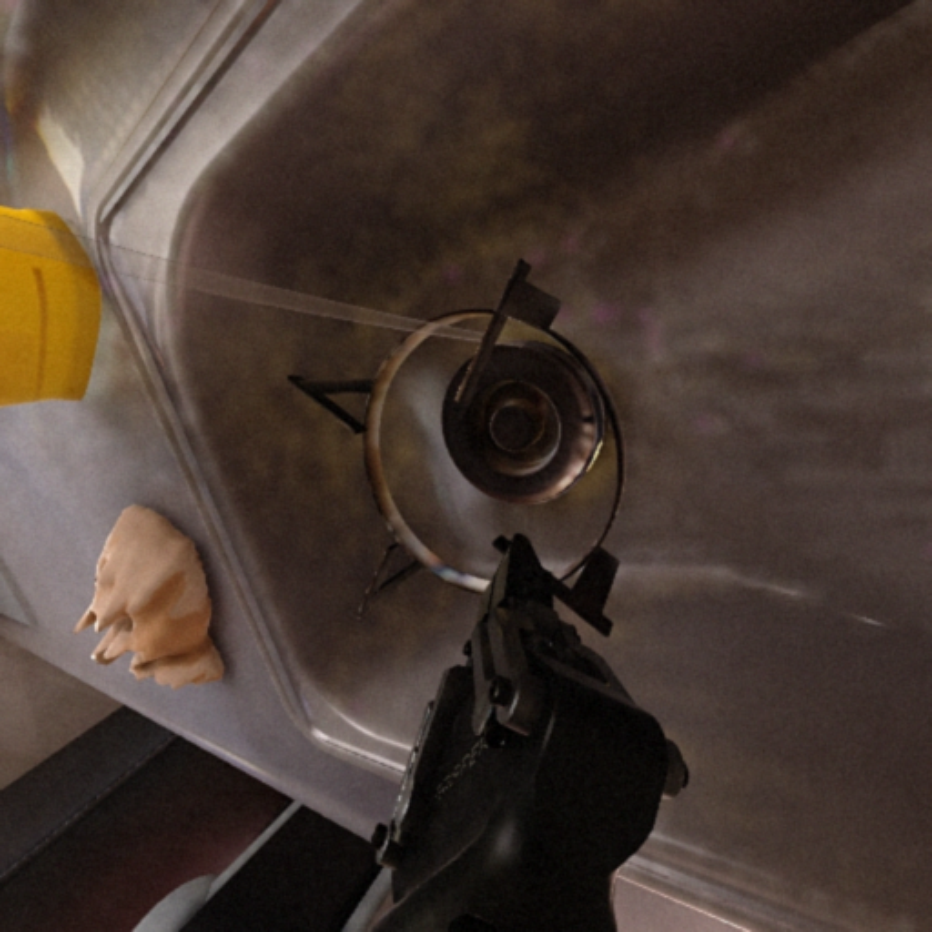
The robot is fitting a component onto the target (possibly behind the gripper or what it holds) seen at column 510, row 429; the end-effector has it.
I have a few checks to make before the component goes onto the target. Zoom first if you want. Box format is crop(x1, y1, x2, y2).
crop(280, 200, 700, 620)
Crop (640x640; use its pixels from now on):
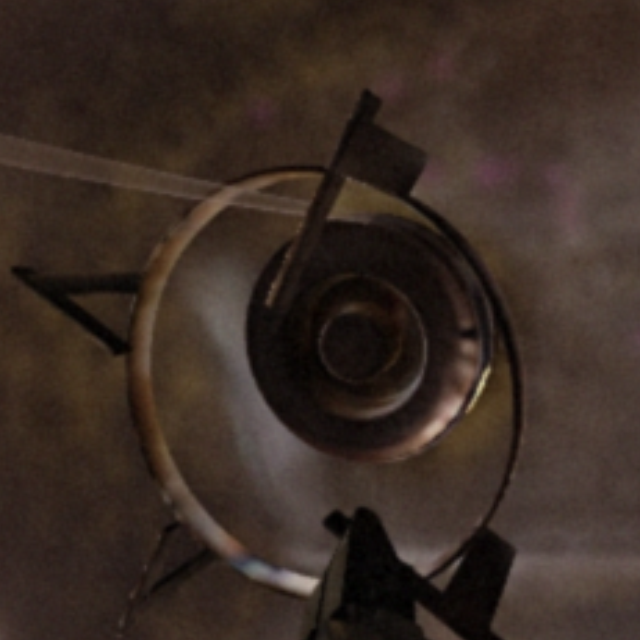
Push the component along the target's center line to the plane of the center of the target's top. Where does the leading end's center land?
[364, 352]
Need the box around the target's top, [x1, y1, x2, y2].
[263, 248, 449, 441]
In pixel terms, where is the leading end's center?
[302, 393]
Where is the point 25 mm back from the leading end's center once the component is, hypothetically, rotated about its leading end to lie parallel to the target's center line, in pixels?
[276, 411]
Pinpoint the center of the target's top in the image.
[349, 349]
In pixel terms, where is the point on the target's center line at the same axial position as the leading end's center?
[285, 388]
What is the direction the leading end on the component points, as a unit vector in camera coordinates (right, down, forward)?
[0.50, -0.21, 0.84]
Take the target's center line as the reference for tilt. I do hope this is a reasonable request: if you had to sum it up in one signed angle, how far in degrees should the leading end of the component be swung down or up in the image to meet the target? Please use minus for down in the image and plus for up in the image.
+5°
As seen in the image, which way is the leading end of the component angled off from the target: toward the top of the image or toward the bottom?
bottom
